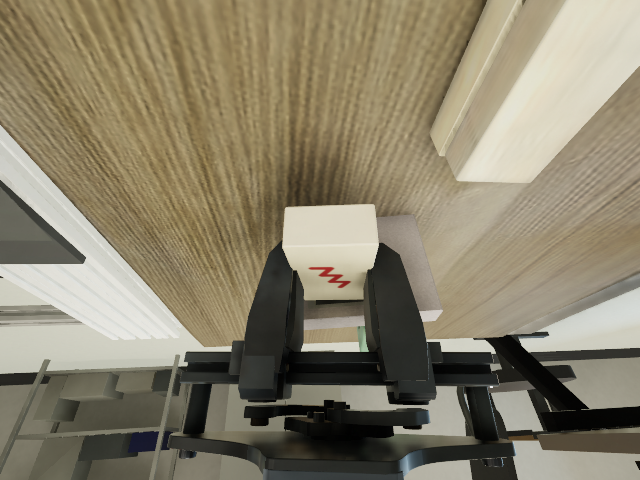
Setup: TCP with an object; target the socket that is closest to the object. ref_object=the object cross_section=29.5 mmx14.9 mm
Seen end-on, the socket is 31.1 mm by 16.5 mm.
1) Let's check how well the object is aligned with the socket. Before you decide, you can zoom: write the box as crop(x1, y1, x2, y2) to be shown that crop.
crop(250, 150, 420, 320)
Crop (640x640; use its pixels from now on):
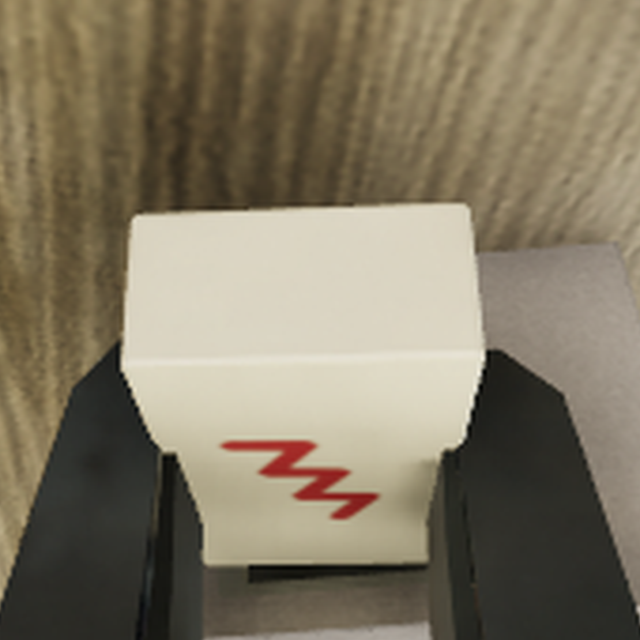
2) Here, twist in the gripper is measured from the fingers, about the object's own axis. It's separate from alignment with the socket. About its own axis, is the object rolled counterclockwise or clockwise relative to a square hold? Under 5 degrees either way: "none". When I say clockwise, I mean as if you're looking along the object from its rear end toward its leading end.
none
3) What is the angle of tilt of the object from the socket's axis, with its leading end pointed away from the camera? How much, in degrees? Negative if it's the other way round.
7
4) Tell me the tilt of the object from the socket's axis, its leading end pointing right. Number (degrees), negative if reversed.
0
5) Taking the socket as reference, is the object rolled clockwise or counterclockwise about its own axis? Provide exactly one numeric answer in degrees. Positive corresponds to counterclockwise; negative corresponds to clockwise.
-3
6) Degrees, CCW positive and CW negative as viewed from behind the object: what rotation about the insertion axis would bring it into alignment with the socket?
3°
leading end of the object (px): x=317, y=509
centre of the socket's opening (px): x=357, y=515
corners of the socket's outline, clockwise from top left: x=237, y=468, x=465, y=451, x=485, y=565, x=242, y=583
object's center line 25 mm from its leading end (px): x=312, y=439
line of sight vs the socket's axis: 25 degrees
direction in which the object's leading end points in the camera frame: [0.06, 0.45, 0.89]
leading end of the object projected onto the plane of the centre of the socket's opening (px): x=317, y=516
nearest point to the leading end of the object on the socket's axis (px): x=357, y=509
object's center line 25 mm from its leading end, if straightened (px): x=310, y=413
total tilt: 7 degrees
